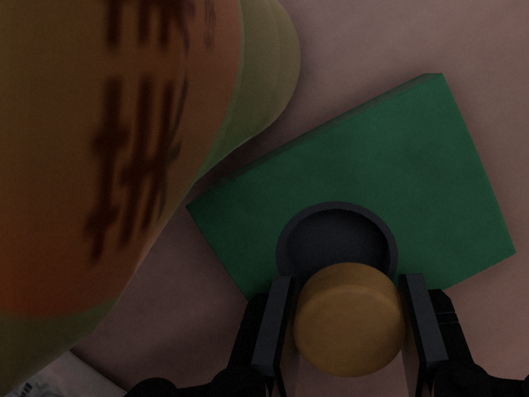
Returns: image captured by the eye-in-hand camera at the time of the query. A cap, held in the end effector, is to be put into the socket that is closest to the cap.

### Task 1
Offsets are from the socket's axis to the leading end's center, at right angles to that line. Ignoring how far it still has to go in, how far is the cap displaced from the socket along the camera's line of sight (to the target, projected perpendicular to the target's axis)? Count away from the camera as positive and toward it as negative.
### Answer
+8 mm
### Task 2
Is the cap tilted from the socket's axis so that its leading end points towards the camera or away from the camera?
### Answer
Away
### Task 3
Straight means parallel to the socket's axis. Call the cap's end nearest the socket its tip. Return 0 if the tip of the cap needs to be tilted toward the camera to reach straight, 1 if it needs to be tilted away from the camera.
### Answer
0
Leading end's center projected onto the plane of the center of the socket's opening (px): (349, 280)
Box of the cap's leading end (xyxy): [298, 260, 400, 348]
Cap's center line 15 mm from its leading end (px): (349, 333)
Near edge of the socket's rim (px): (337, 208)
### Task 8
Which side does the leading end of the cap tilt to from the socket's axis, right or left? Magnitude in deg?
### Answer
Right, 1°
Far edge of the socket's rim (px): (336, 304)
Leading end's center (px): (349, 307)
